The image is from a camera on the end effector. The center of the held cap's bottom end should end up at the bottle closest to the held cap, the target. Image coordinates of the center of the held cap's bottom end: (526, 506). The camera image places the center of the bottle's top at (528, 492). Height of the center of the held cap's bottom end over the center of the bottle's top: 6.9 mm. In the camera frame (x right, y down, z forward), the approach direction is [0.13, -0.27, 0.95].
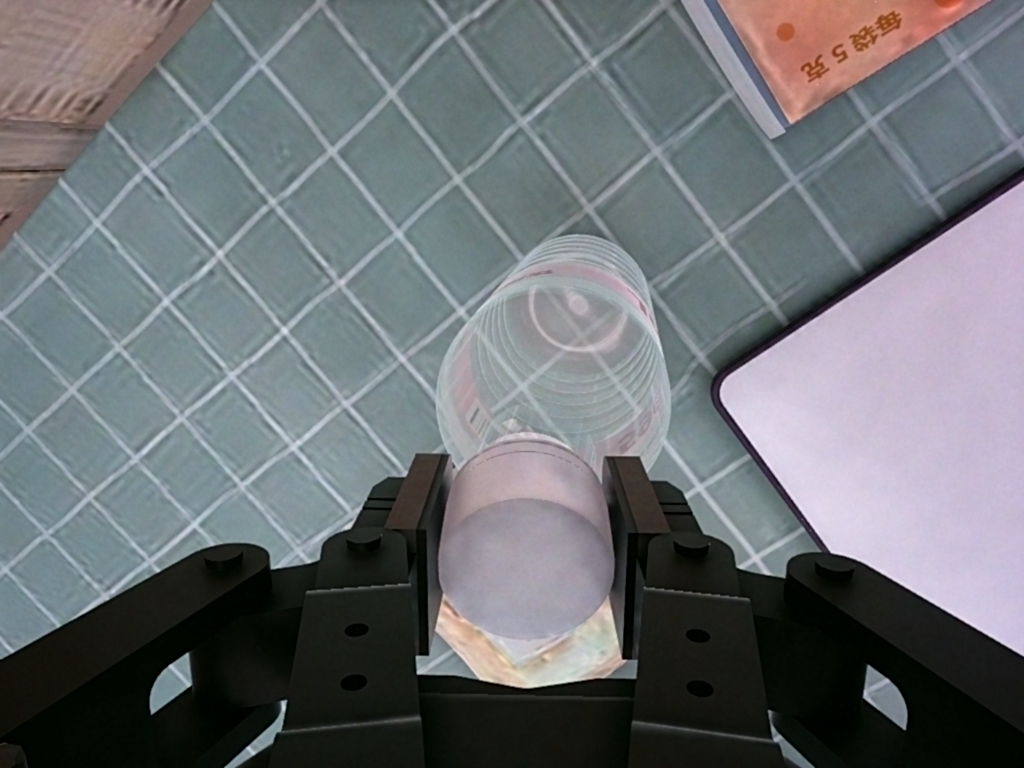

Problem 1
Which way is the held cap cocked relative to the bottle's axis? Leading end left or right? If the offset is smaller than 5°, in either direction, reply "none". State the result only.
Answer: left
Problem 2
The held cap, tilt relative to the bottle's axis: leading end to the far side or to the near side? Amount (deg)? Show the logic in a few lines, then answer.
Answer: Leading end at (526, 506)
20 mm back along its center line: (525, 570)
If it were straight, that would be at (513, 555)
The difference has a component of 11.4 px to the far side
At about 5.17 px/mm, that's 11.4 / 5.17 = 2.2 mm
Its back end leans asin(2.2 / 20) = 6° that way, so its leading end points to the near side
Answer: 6° to the near side
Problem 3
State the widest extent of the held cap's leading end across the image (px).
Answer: 157
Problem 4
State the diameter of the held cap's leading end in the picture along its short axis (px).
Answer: 133
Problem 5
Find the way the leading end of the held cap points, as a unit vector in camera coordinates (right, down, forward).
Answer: [0.02, -0.41, 0.91]
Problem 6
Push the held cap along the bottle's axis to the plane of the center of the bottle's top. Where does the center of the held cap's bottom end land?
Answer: (530, 492)
